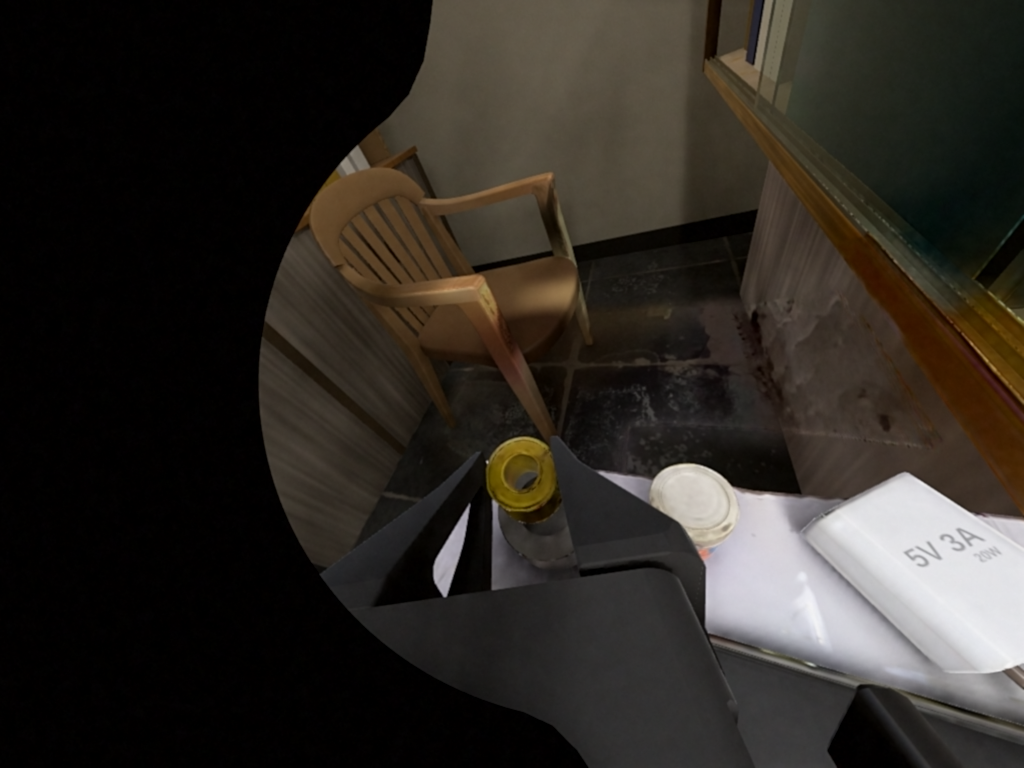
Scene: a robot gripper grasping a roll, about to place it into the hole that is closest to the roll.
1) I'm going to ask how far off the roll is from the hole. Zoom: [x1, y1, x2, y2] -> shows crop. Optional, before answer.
[470, 430, 640, 600]
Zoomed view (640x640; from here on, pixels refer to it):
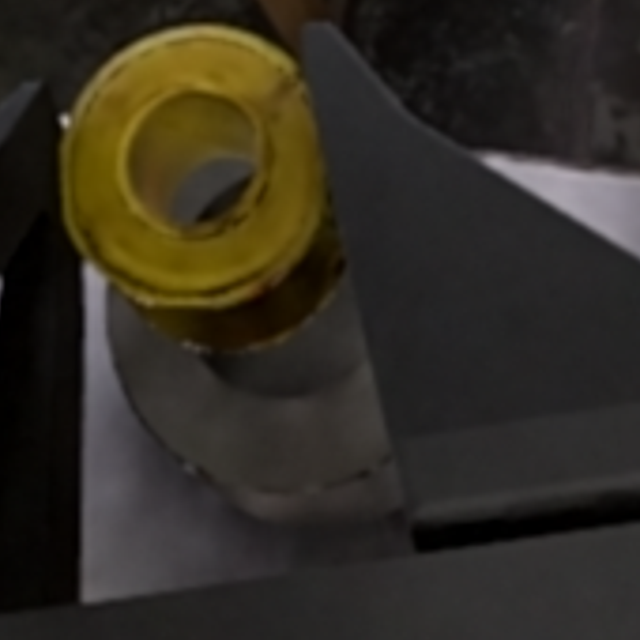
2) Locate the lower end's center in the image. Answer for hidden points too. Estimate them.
[227, 214]
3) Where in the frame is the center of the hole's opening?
[283, 275]
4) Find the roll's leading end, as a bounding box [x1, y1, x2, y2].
[105, 93, 355, 353]
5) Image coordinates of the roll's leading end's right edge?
[356, 198]
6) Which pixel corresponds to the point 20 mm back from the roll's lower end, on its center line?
[190, 157]
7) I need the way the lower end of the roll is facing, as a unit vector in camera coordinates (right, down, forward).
[0.25, 0.58, 0.78]
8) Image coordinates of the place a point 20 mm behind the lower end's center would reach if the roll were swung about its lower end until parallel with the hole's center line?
[176, 139]
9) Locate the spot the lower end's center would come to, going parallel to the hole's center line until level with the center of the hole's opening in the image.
[281, 295]
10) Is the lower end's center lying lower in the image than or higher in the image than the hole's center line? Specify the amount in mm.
Lower, 3 mm
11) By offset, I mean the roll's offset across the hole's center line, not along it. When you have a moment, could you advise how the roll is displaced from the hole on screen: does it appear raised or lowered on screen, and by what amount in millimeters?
Lowered, 3 mm
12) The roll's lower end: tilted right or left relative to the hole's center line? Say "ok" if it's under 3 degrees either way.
Left
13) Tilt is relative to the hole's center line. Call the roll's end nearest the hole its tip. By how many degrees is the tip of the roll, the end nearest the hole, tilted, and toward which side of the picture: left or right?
4.1° to the left
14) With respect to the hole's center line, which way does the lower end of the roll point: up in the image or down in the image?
Up
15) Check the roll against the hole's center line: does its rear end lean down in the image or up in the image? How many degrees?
Down, 6.8 degrees
